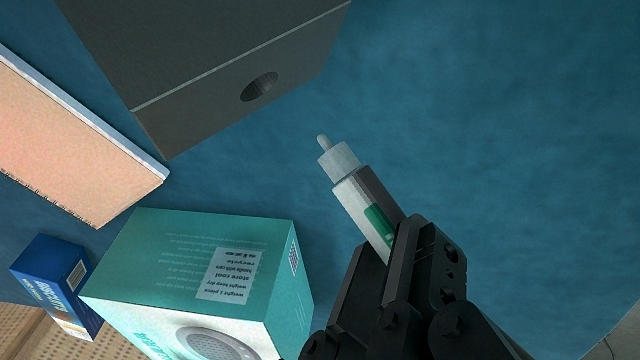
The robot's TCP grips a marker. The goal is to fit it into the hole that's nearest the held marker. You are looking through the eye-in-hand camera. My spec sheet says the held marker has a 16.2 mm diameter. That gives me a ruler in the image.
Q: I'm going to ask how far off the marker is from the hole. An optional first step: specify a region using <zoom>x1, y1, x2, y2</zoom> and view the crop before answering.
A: <zoom>170, 0, 500, 330</zoom>
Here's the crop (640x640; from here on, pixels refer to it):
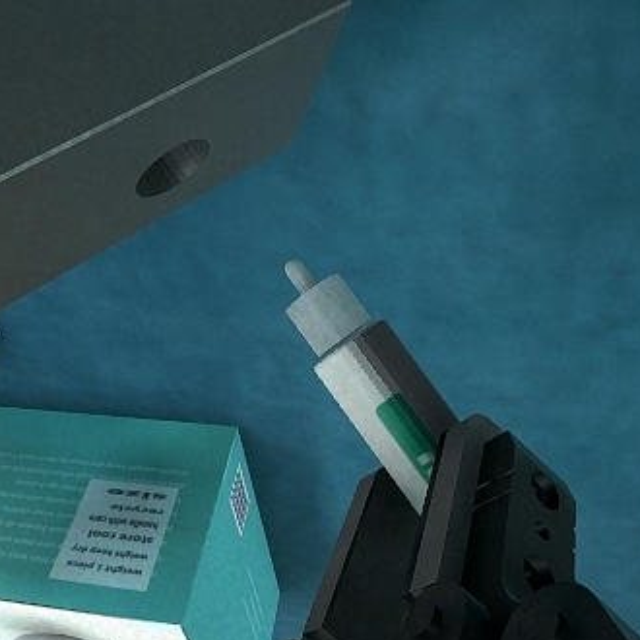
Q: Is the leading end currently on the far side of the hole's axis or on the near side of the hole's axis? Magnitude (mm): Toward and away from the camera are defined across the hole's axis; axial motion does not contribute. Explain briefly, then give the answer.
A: Leading end at (288, 261), hole at (173, 169)
Gap along the axis ≈ 28.5 mm
Pushed straight in, it lands at (202, 142)
Its miss has a component of 4.5 px to the near side
Scale that way ≈ 1.94 px/mm
Offset = 4.5 / 1.94 = 2.3 mm
Final answer: near side, 2.3 mm
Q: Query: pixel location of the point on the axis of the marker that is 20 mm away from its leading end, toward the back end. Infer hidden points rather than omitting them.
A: (351, 346)
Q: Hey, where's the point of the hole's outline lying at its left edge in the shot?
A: (138, 195)
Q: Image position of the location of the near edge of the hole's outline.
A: (162, 155)
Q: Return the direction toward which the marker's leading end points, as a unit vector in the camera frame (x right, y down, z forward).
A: [-0.58, -0.81, 0.07]
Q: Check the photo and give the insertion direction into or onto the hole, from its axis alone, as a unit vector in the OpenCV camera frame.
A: [-0.58, -0.81, 0.06]
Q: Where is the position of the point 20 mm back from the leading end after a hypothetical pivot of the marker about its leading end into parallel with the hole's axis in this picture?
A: (350, 346)
